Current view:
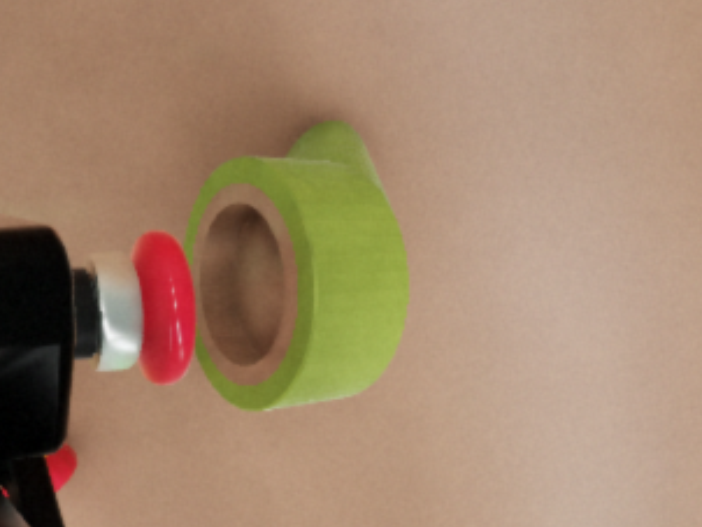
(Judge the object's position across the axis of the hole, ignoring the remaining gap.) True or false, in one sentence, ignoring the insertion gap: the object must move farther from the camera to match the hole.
False, it must not move farther from the camera.
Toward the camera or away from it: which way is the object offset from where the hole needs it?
Away
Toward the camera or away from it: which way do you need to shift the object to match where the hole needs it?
Toward
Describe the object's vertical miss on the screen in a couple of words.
Too far down
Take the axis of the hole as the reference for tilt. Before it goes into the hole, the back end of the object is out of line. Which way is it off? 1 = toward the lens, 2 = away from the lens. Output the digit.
2
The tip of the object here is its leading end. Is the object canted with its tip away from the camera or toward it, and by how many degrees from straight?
Tip toward the camera, 8°
